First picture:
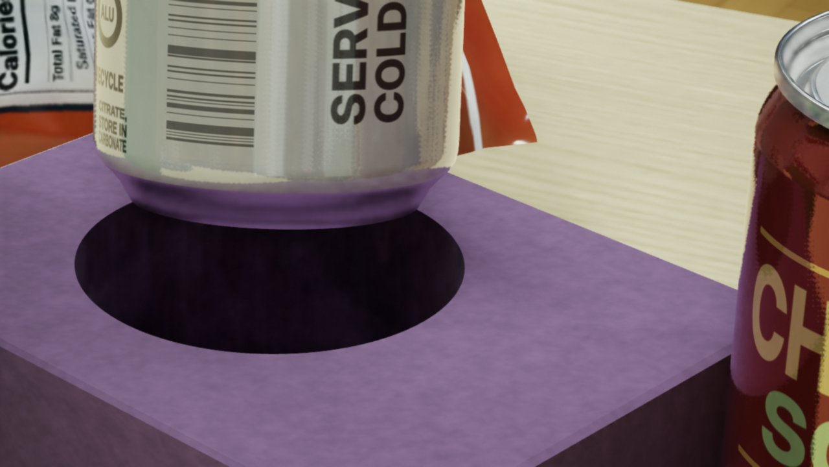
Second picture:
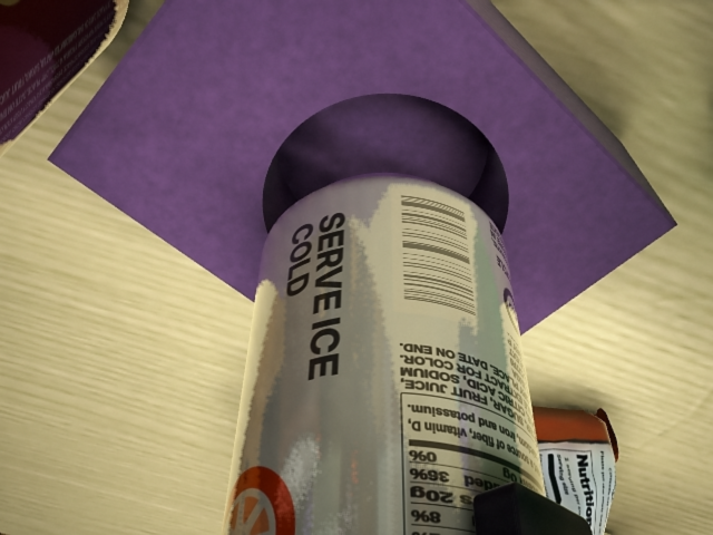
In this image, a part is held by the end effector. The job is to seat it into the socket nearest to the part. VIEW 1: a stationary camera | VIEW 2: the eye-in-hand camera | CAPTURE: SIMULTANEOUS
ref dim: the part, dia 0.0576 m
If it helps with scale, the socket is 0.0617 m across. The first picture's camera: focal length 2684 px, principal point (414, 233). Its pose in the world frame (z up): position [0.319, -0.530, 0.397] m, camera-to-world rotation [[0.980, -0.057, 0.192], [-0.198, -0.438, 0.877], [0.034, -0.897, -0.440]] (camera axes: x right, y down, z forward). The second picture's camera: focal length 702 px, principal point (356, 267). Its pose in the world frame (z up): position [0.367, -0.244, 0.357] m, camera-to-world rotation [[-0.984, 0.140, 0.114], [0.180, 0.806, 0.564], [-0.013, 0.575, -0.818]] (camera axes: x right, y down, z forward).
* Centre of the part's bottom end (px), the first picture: (275, 200)
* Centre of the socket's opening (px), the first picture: (270, 260)
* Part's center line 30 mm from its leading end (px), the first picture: (280, 12)
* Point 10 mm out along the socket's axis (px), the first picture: (271, 203)
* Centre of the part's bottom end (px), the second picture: (383, 242)
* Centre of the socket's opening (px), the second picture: (385, 211)
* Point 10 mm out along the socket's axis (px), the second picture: (385, 232)
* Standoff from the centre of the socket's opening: 8.7 mm
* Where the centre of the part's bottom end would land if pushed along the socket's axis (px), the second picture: (382, 223)
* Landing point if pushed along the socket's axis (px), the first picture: (274, 250)
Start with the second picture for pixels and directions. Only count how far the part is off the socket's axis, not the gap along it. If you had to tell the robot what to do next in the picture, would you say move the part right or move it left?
I'd say move it right.
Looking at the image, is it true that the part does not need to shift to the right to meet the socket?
No
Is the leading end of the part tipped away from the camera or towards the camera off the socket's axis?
Towards
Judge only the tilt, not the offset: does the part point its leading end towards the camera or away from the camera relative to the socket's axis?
Towards
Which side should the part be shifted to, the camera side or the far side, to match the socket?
The camera side, 3.6 mm.
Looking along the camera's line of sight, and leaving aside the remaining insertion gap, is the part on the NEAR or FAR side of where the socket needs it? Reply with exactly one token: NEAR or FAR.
FAR
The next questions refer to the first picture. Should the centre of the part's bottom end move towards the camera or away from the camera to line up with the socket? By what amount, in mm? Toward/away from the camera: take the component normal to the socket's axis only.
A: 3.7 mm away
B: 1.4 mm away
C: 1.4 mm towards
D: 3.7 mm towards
D
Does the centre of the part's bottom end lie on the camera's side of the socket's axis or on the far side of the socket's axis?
Far side
